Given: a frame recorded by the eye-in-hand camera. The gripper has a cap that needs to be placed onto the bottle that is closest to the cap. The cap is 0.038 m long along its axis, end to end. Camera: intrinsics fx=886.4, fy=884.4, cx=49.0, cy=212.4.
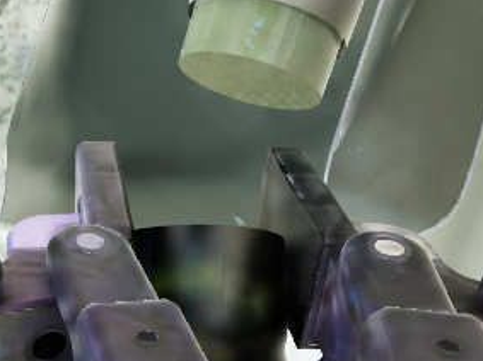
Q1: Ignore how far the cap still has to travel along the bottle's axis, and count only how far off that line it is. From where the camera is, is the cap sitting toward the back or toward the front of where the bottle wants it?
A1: front

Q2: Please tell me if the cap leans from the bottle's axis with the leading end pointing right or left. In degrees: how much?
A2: 18 degrees left

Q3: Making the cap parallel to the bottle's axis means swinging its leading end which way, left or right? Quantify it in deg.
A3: 18 degrees right

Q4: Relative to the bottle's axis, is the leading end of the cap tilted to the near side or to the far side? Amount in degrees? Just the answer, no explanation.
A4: 5 degrees to the far side

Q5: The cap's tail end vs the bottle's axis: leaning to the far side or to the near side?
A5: Near side
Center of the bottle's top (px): (248, 81)
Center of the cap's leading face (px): (196, 242)
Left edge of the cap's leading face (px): (109, 241)
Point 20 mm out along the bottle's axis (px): (215, 182)
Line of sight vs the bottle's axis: 73 degrees

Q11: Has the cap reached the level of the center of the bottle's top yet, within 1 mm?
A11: No
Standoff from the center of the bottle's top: 32 mm
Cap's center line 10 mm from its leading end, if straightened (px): (178, 295)
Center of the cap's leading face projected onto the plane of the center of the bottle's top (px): (250, 73)
